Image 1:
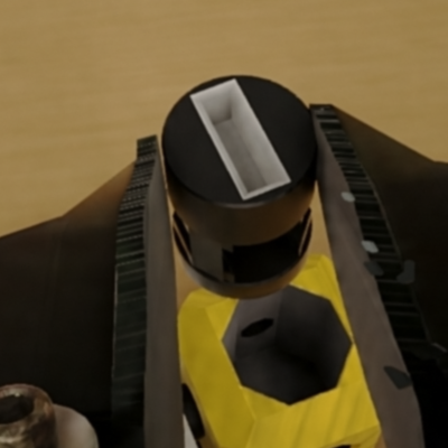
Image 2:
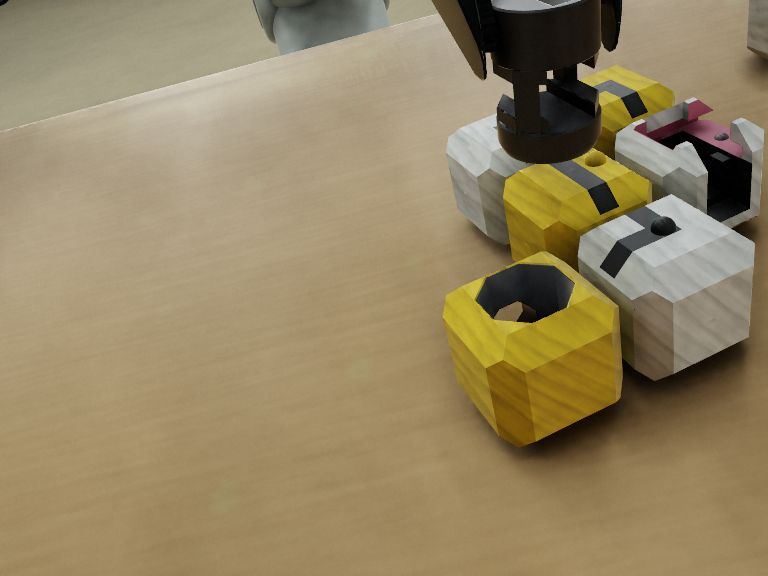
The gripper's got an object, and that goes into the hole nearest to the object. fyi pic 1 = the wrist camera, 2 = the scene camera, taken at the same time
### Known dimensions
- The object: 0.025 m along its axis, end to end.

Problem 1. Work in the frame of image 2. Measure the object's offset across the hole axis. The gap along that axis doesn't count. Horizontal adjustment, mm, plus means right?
-7.7 mm
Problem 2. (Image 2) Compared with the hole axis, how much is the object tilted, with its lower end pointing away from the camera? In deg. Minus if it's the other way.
0
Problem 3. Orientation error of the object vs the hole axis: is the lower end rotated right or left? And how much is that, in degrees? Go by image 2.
left, 3°
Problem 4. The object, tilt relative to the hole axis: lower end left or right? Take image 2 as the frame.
left
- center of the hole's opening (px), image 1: x=286, y=340
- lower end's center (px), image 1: x=242, y=243
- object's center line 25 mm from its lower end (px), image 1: x=239, y=138
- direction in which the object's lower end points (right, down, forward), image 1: [0.10, 0.57, 0.81]
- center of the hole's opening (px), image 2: x=524, y=291
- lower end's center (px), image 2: x=549, y=143
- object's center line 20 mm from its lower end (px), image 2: x=543, y=26
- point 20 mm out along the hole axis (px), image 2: x=511, y=203
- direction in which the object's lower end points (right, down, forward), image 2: [0.17, 0.80, 0.58]
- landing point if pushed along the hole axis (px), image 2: x=565, y=285
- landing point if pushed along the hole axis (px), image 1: x=234, y=337
